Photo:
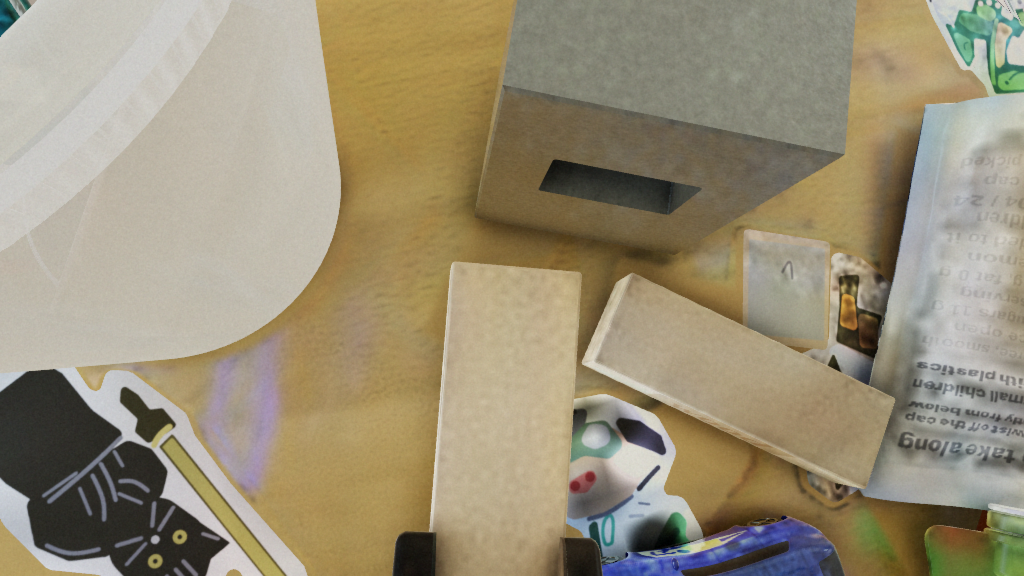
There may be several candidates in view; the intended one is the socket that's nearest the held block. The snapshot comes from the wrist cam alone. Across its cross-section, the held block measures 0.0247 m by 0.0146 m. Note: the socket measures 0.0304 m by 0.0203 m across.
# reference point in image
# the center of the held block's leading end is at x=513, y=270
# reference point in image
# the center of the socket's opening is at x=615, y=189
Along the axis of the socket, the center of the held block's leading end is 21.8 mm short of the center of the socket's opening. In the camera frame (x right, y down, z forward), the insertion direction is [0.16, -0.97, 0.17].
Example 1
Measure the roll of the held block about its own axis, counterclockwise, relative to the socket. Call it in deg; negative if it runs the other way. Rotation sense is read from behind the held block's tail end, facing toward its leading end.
-1
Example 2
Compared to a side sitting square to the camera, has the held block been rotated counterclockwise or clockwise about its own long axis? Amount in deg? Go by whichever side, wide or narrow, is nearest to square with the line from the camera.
clockwise, 6 degrees
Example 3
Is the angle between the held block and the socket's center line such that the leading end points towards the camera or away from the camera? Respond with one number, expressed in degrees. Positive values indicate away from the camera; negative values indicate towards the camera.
-5
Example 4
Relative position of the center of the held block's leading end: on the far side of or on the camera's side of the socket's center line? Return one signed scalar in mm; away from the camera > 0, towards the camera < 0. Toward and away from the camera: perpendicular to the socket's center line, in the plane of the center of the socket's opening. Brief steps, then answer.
Leading end at x=513, y=270, socket at x=615, y=189
Gap along the axis ≈ 21.8 mm
Pushed straight in, it lands at x=530, y=167
Its miss has a component of 10.2 px towards the camera
Scale that way ≈ 1.67 px/mm
Offset = 10.2 / 1.67 = 6.1 mm
Answer: -6.1
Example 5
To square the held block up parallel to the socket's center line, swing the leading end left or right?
right
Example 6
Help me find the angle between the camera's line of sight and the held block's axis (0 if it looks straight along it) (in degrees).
83 degrees
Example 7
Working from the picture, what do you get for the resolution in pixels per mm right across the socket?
4.8
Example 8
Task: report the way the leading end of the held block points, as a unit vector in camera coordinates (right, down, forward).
[0.07, -0.99, 0.09]
